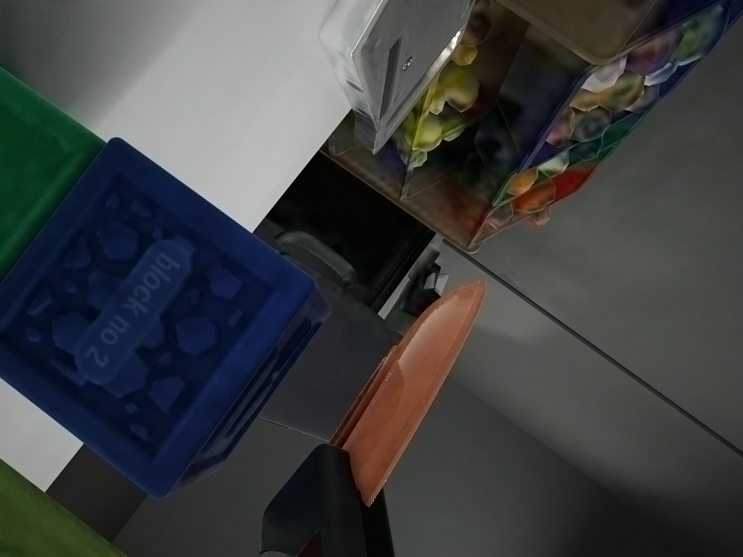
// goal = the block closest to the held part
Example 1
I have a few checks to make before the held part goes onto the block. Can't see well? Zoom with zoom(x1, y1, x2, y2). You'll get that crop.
zoom(30, 107, 480, 557)
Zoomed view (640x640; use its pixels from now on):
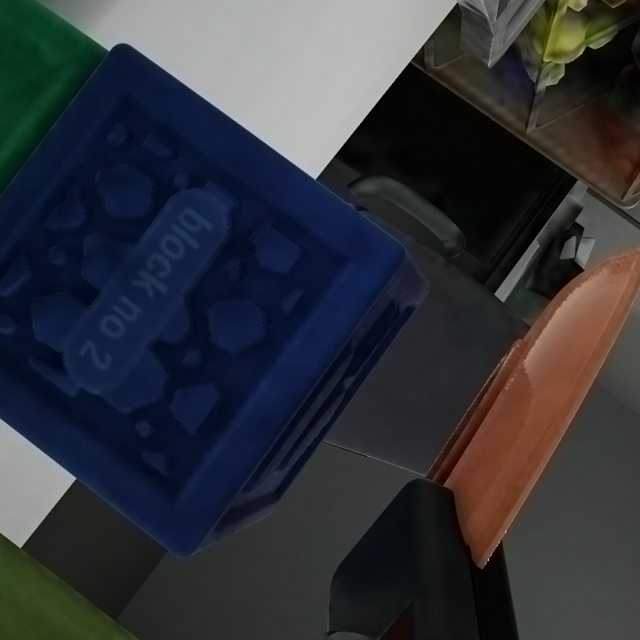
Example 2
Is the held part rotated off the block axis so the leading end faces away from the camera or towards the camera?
Towards
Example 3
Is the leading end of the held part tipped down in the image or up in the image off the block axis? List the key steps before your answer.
Leading end at (429, 476)
10 mm back along its center line: (482, 511)
If it were straight, that would be at (480, 514)
The difference has a component of 3.8 px up in the image
At about 6.48 px/mm, that's 3.8 / 6.48 = 0.6 mm
Its rear end leans asin(0.6 / 10) = 3° that way, so its leading end points down in the image
=> Down
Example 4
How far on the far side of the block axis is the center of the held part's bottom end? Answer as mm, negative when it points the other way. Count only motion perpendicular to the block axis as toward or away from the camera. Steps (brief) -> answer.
Leading end at (429, 476), block at (329, 405)
Gap along the axis ≈ 19.9 mm
Pushed straight on, it lands at (328, 402)
Its miss has a component of 2.8 px towards the camera
Scale that way ≈ 0.74 px/mm
Offset = 2.8 / 0.74 = 3.8 mm
=> -3.8
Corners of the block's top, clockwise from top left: (411, 254), (436, 287), (266, 520), (182, 567)
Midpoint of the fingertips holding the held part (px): (411, 543)
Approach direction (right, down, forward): [-0.81, -0.58, 0.09]
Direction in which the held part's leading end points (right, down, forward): [-0.84, -0.54, 0.04]
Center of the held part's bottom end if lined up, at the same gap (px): (428, 478)
